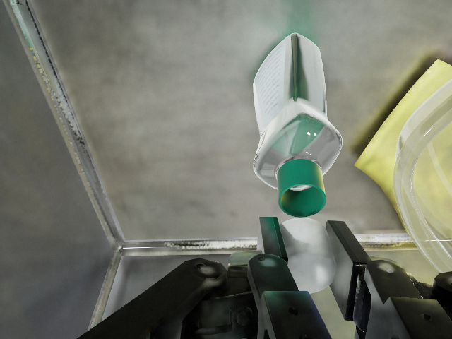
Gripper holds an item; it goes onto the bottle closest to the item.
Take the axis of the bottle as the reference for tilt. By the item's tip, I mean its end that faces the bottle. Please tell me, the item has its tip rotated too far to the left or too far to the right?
Too far to the left.
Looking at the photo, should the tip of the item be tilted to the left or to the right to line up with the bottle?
To the right.
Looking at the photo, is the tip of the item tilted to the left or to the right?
To the left.
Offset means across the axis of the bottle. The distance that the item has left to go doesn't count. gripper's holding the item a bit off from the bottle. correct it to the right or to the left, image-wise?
to the right
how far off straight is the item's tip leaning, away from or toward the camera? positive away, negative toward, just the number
+5°
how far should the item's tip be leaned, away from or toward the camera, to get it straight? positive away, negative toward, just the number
-5°
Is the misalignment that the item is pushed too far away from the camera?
Yes
